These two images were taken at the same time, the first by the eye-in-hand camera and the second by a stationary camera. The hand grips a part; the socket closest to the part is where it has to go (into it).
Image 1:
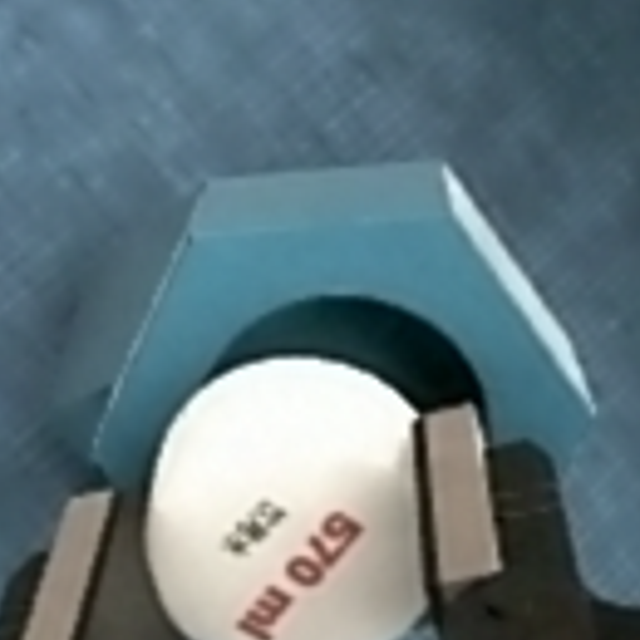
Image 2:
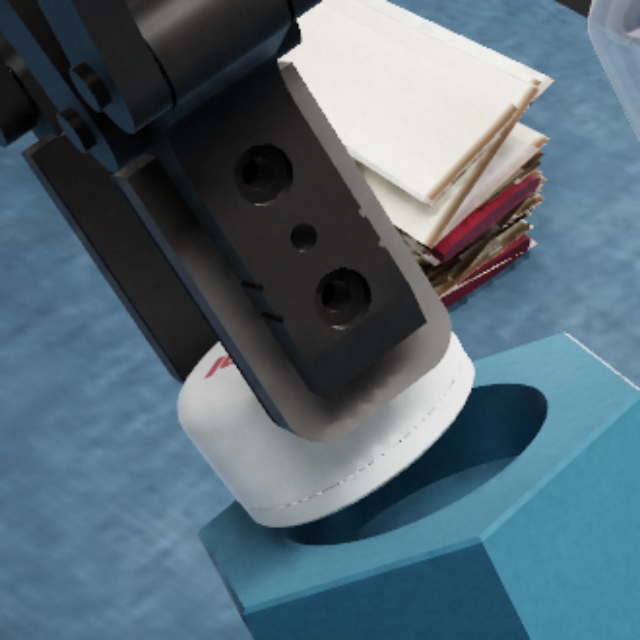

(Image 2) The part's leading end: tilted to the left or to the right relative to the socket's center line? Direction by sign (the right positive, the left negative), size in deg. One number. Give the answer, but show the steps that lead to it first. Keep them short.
Leading end at (363, 443)
10 mm back along its center line: (316, 378)
If it were straight, that would be at (327, 372)
The difference has a component of 12.4 px to the left
At about 8.53 px/mm, that's 12.4 / 8.53 = 1.5 mm
Its tail end leans asin(1.5 / 10) = 9° that way, so its leading end points to the right
So: 9
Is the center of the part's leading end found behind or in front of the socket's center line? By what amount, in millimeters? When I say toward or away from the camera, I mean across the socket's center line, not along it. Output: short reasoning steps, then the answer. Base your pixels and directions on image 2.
Image 2: leading end at (363, 443), socket at (412, 462)
Image 1: leading end at (298, 480), socket at (341, 437)
Let g be the gap along the axis, d the offset away from image 2's camera, and s the offset to the right in image 2
s ≈ -4.2 mm
In image 2 it looks 4.6 mm out along the axis: 0.94 g + 0.35 d = 4.6
In image 1 it looks -4.9 mm across the axis (right is positive): -1.0 d - 0.01 s = -4.9
Solving: g = 3.1 mm, d = 4.9 mm
So: 4.9 mm behind
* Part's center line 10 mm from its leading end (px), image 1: (295, 526)
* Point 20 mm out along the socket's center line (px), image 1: (340, 505)
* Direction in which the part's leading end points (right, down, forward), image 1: [0.01, -0.45, 0.89]
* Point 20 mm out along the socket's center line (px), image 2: (339, 316)
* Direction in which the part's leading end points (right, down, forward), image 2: [0.53, 0.79, 0.32]
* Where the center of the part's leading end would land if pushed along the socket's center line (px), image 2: (374, 465)
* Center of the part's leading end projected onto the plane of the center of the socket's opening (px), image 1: (299, 470)
